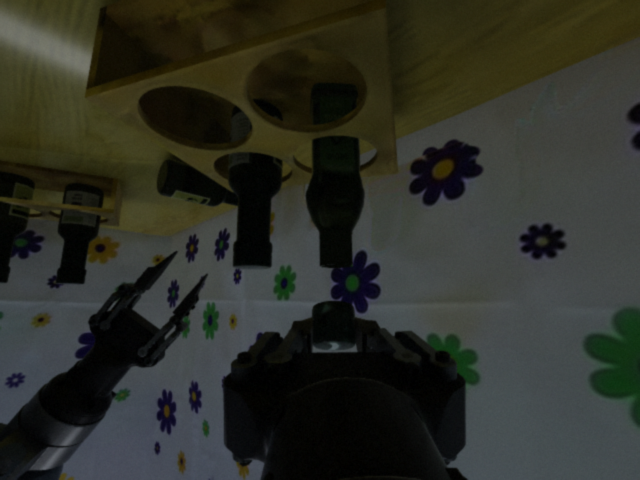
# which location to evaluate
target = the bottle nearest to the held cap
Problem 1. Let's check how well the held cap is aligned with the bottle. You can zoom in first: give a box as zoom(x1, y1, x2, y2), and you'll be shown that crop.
zoom(280, 230, 410, 360)
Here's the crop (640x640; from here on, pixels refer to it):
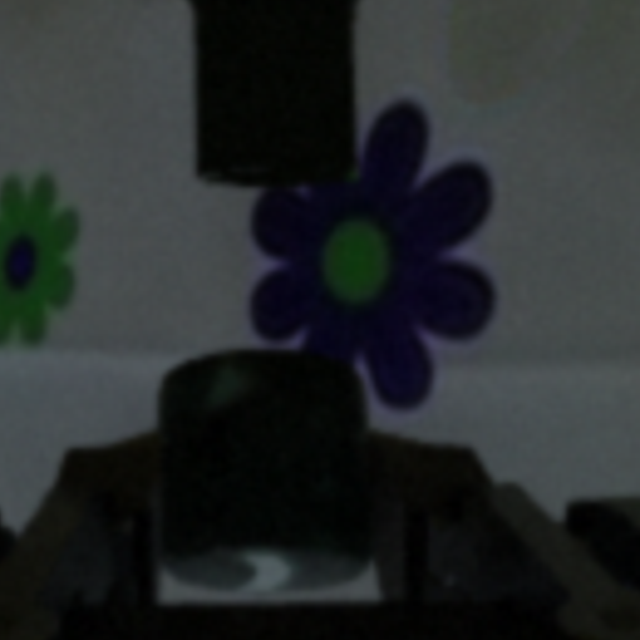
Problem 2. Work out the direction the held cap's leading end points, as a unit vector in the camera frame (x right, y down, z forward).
[0.00, -0.85, 0.53]
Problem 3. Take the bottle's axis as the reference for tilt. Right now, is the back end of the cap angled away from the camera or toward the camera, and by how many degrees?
Toward the camera, 20 degrees
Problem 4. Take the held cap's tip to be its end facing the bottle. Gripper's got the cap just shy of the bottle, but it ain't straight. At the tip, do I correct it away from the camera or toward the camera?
Toward
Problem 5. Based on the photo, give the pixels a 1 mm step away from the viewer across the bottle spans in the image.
0.8
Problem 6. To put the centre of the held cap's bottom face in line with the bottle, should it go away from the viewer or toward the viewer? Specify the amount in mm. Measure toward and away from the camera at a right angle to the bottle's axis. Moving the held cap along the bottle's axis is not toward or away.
Hard to tell from this view: probably between 24.0 mm toward and 3.0 mm away. I'd look again from closer, or from another side.
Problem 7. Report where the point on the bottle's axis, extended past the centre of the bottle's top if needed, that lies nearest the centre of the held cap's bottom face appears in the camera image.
[283, 378]
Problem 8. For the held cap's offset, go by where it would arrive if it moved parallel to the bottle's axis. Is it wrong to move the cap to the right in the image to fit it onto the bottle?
No
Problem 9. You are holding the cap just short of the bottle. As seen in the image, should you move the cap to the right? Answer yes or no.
Yes
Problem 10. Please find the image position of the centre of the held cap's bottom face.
[261, 378]
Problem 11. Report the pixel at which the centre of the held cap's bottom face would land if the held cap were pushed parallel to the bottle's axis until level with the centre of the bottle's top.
[257, 181]
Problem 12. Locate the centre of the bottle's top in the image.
[279, 178]
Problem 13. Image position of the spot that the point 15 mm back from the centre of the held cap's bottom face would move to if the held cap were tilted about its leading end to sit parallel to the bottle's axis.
[263, 479]
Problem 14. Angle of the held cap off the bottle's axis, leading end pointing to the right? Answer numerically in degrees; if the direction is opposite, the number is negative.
0
